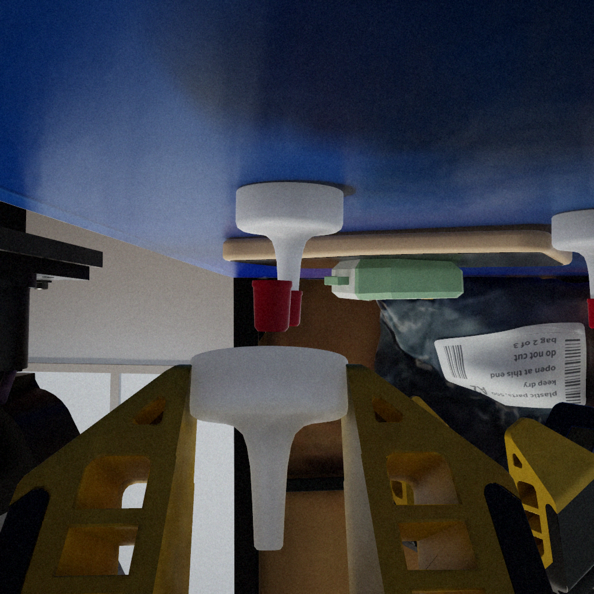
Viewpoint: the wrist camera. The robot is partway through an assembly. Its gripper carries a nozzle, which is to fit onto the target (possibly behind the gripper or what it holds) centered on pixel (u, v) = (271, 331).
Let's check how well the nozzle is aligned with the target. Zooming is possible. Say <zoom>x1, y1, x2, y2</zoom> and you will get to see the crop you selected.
<zoom>160, 290, 420, 550</zoom>
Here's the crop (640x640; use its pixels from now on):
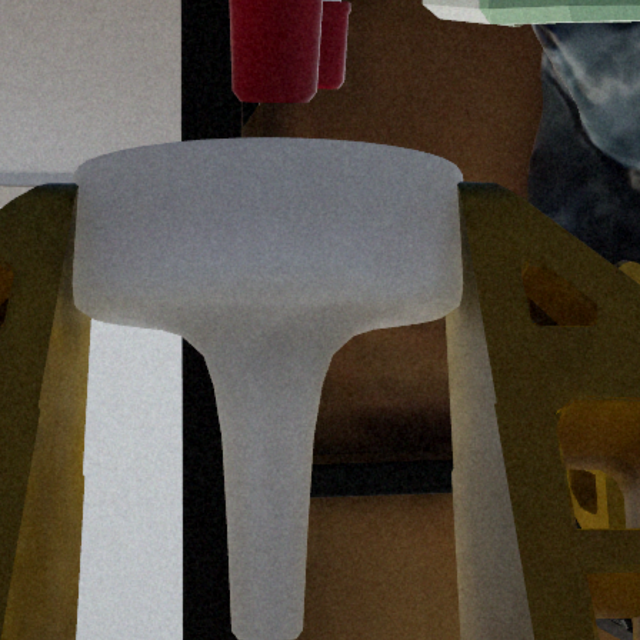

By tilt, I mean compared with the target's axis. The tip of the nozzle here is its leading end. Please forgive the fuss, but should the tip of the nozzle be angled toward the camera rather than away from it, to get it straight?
Yes

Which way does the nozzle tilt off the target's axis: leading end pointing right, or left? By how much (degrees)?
1° left

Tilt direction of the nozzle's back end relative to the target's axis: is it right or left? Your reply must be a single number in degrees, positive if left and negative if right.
-1

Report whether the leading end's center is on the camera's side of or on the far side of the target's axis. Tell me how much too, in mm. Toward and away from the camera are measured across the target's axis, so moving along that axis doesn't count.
Hard to tell from this view: probably between 15.0 mm to the camera's side and 3.0 mm to the far side. A closer look or another angle would help.

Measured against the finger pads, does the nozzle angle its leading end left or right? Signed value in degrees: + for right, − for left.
0

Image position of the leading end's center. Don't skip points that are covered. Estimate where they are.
[268, 176]

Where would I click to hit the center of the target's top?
[274, 101]

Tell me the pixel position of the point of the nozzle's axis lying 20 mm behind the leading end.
[267, 424]

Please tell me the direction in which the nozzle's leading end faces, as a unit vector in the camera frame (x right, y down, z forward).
[-0.01, -0.96, 0.28]

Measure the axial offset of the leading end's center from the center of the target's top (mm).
6.2

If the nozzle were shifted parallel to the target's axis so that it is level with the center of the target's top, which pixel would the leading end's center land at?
[269, 102]

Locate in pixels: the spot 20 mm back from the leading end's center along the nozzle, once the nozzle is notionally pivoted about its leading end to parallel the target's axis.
[265, 418]
